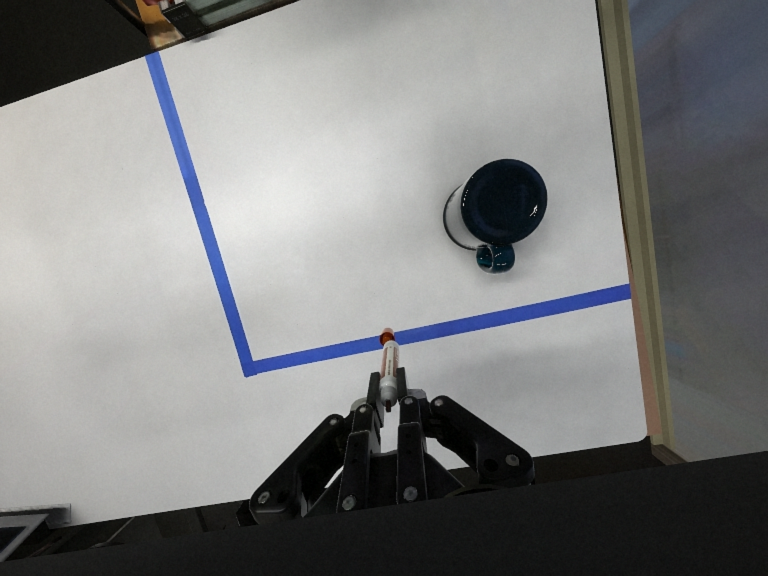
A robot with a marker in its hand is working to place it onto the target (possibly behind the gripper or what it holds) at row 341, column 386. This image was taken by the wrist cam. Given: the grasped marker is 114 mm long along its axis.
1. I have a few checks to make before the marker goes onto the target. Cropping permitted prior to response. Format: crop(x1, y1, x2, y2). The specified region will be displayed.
crop(350, 280, 450, 380)
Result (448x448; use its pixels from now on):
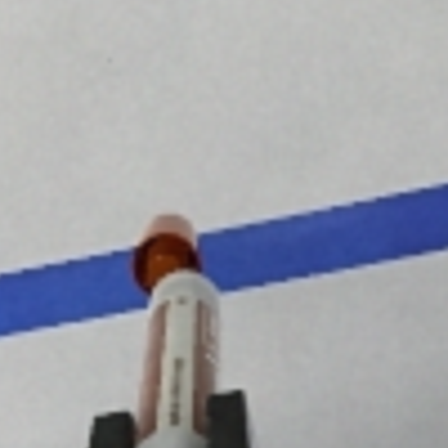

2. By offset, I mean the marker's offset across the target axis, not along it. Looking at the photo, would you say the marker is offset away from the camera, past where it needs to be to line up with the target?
Yes

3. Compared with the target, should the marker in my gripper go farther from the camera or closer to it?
It should go closer to the camera.
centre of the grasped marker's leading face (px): (185, 304)
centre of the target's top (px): (165, 274)
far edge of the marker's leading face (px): (181, 337)
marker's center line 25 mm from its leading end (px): (183, 344)
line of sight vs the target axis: 20.2 degrees
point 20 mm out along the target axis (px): (160, 304)

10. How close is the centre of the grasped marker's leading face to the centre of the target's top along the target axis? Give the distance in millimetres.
Hard to tell from this far: roughly 0 to 15 mm. A closer look would settle it.
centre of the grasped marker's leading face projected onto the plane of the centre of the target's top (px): (185, 300)
